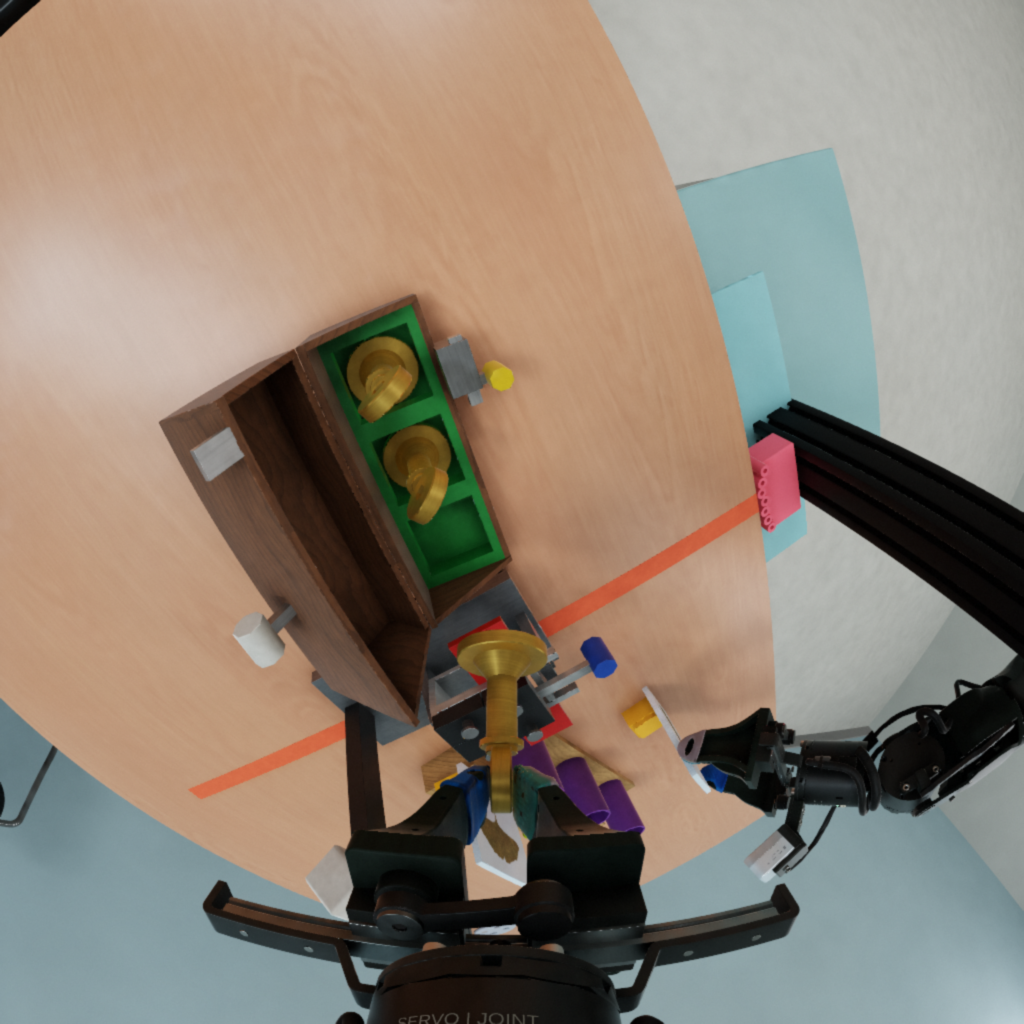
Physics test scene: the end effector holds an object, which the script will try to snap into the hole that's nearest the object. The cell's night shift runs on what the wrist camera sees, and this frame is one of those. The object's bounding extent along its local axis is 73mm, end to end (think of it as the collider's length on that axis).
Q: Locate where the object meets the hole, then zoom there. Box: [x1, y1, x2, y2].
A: [280, 360, 800, 880]
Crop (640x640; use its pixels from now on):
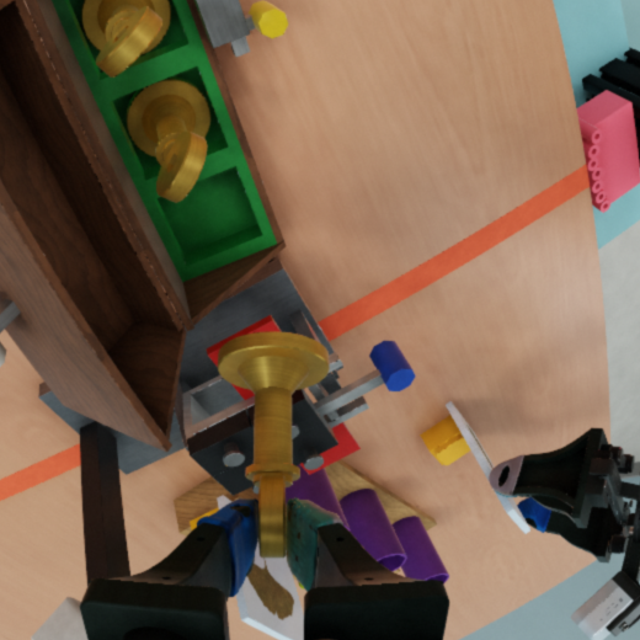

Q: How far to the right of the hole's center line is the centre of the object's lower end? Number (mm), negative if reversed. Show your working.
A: Leading end at (273, 356), hole at (210, 218)
Gap along the axis ≈ 105.6 mm
Pushed straight in, it lands at (222, 217)
Its miss has a component of 11.7 px to the right
Scale that way ≈ 1.99 px/mm
Offset = 11.7 / 1.99 = 5.9 mm
=> +5.9

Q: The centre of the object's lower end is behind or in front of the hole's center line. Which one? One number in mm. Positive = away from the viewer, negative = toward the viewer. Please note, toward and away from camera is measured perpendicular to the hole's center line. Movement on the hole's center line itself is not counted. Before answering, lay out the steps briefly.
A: Leading end at (273, 356), hole at (210, 218)
Gap along the axis ≈ 105.6 mm
Pushed straight in, it lands at (222, 217)
Its miss has a component of 3.1 px away from the viewer
Scale that way ≈ 1.72 px/mm
Offset = 3.1 / 1.72 = 1.8 mm
=> +1.8

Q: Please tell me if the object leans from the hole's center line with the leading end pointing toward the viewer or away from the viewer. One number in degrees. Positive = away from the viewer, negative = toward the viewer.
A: -19

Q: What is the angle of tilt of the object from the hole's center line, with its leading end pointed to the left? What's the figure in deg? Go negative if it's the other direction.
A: -18

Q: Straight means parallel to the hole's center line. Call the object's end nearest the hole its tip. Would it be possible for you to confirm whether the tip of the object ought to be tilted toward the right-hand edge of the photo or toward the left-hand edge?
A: It ought to be tilted toward the left-hand edge.

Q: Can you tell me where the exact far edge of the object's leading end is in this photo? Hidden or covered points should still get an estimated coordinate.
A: (286, 378)

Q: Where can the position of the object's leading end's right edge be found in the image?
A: (328, 353)

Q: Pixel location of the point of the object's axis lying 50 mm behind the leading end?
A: (272, 490)

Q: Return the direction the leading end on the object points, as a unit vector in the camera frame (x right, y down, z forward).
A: [0.00, -0.75, 0.66]

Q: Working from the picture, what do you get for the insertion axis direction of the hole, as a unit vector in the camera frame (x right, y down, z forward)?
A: [-0.26, -0.44, 0.86]

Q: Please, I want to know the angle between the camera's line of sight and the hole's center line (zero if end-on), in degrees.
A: 30 degrees

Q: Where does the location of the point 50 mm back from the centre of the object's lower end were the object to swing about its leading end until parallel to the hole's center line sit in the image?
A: (313, 461)

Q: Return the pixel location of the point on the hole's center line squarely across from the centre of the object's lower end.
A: (256, 358)
